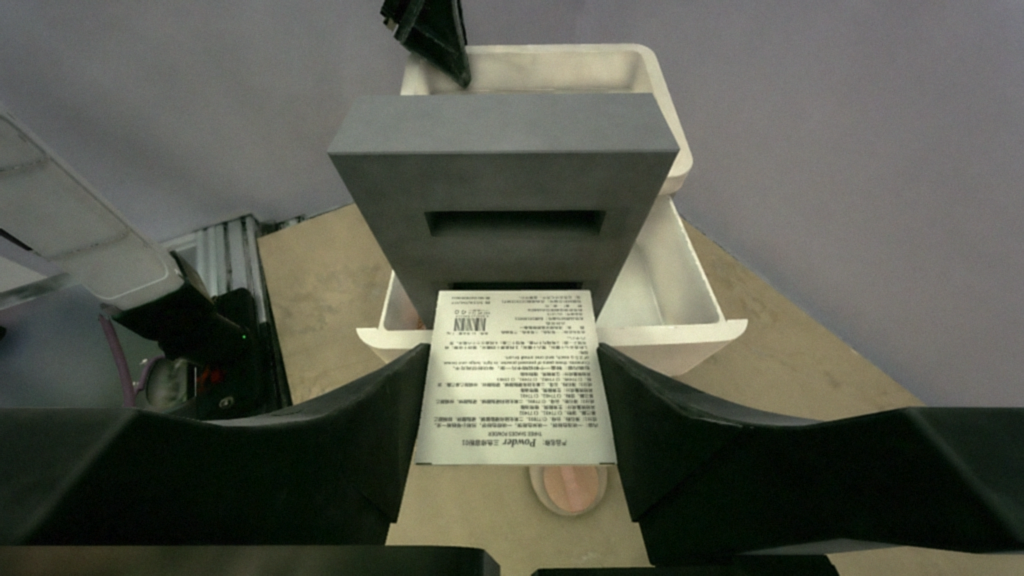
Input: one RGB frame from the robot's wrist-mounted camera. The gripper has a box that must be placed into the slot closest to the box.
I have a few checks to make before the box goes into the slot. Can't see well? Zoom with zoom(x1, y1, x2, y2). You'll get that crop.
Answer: zoom(350, 210, 710, 570)
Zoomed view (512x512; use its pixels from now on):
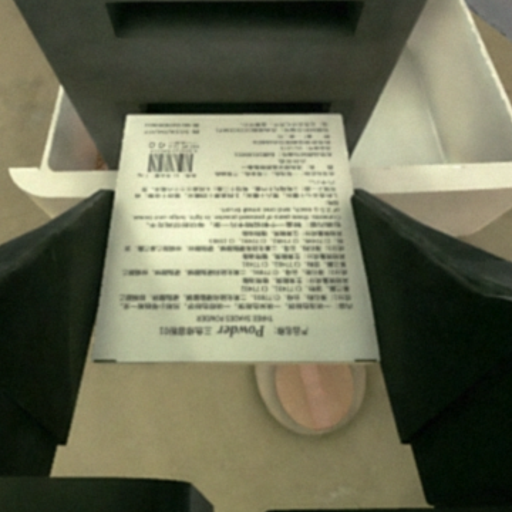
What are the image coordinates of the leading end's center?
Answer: x=233, y=124
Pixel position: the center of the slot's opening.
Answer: x=234, y=113
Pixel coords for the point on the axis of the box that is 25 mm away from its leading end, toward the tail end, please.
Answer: x=234, y=187
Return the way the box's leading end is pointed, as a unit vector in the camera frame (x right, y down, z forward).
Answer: [0.00, -0.85, 0.53]
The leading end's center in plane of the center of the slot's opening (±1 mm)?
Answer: no
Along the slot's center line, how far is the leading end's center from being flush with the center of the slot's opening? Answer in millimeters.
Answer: 14.3 mm
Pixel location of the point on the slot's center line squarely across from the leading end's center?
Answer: x=234, y=143
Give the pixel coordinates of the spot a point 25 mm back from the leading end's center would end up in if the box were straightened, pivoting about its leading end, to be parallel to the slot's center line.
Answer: x=234, y=186
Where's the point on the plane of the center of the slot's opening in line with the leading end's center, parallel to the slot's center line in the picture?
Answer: x=233, y=93
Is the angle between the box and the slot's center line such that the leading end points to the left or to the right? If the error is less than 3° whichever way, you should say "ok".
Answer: ok
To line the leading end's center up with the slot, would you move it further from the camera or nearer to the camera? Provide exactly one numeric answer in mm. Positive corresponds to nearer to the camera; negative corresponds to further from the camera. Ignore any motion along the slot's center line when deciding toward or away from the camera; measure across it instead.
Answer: -14.7
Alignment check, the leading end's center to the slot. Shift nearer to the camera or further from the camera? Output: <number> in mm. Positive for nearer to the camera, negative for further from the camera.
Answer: -14.7
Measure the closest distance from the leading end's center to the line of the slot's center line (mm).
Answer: 14.7
